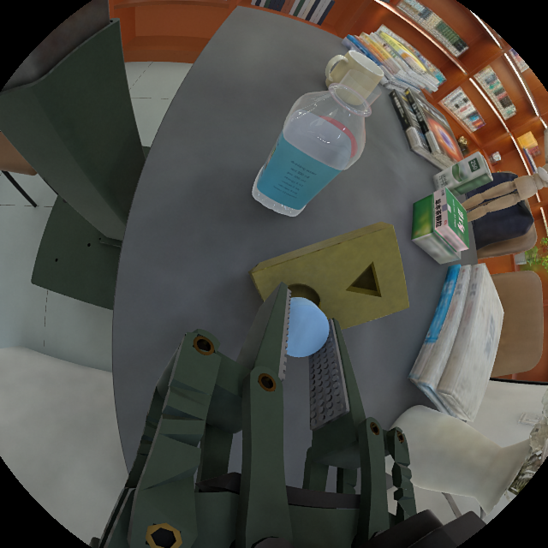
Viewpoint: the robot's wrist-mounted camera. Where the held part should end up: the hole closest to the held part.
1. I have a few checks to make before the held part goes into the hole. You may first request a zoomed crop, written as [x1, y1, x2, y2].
[250, 270, 350, 370]
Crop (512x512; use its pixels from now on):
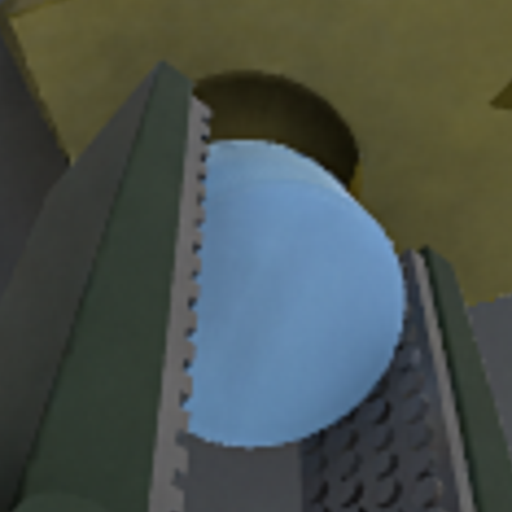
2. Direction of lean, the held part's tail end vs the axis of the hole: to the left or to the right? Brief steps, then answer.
Leading end at [235, 266]
10 mm back along its center line: [252, 294]
If it were straight, that would be at [228, 309]
The difference has a component of 21.3 px to the right
At about 8.89 px/mm, that's 21.3 / 8.89 = 2.4 mm
Its tail end leans asin(2.4 / 10) = 14° that way, so its leading end points to the left
So: Right
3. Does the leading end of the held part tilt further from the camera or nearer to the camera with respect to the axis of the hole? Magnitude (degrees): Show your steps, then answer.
Leading end at [235, 266]
10 mm back along its center line: [252, 294]
If it were straight, that would be at [228, 309]
The difference has a component of 15.9 px nearer to the camera
At about 7.51 px/mm, that's 15.9 / 7.51 = 2.1 mm
Its tail end leans asin(2.1 / 10) = 12° that way, so its leading end points further from the camera
So: Further, 12°
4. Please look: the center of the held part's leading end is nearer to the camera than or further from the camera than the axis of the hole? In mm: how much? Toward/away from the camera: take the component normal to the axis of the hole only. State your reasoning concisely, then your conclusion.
Leading end at [235, 266], hole at [246, 179]
Gap along the axis ≈ 24.3 mm
Pushed straight in, it lands at [246, 179]
Its miss has a component of 0.2 px further from the camera
Scale that way ≈ 6.46 px/mm
Offset = 0.2 / 6.46 = 0.0 mm
So: 0.0 mm
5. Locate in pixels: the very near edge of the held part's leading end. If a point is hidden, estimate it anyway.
[244, 138]
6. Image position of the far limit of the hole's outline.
[233, 277]
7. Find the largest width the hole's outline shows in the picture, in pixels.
230 px
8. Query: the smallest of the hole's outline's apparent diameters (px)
206 px
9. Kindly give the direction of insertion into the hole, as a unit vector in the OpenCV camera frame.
[0.15, -0.31, 0.94]
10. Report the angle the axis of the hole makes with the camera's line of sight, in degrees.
26°
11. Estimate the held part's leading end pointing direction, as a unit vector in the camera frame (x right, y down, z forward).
[-0.11, -0.12, 0.99]
